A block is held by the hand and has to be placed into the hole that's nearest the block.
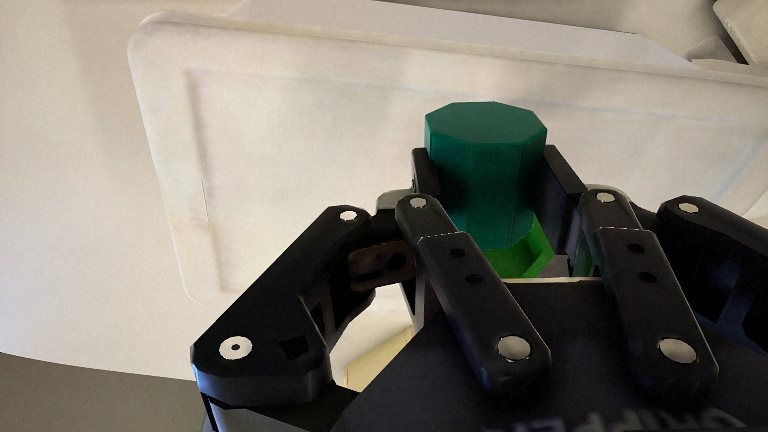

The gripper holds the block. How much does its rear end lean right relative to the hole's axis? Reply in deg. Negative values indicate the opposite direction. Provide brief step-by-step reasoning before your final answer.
Leading end at (475, 220)
30 mm back along its center line: (482, 147)
If it were straight, that would be at (482, 156)
The difference has a component of 1.8 px left
At about 3.02 px/mm, that's 1.8 / 3.02 = 0.6 mm
Its rear end leans asin(0.6 / 30) = 1° that way, so its leading end points right
=> -1
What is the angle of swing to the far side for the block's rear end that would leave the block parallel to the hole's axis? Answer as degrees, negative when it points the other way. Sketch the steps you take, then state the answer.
Leading end at (475, 220)
30 mm back along its center line: (482, 147)
If it were straight, that would be at (482, 156)
The difference has a component of 10.6 px to the far side
At about 1.8 px/mm, that's 10.6 / 1.8 = 5.9 mm
Its rear end leans asin(5.9 / 30) = 11° that way, so its leading end points to the near side
=> -11
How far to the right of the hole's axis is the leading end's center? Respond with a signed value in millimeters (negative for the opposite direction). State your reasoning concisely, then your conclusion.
Leading end at (475, 220), hole at (488, 239)
Gap along the axis ≈ 12.5 mm
Pushed straight in, it lands at (473, 243)
Its miss has a component of 14.5 px left
Scale that way ≈ 2.59 px/mm
Offset = 14.5 / 2.59 = 5.6 mm
=> -5.6
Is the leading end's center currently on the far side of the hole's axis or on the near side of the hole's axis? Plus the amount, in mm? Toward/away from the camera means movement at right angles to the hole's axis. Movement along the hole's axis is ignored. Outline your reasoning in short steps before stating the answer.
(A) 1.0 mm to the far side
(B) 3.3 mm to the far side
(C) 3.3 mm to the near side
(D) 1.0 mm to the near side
Leading end at (475, 220), hole at (488, 239)
Gap along the axis ≈ 12.5 mm
Pushed straight in, it lands at (473, 243)
Its miss has a component of 6.1 px to the near side
Scale that way ≈ 1.85 px/mm
Offset = 6.1 / 1.85 = 3.3 mm
=> C
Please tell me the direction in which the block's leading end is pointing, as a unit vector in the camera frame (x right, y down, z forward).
[0.03, 0.84, 0.55]
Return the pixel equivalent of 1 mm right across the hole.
2.6
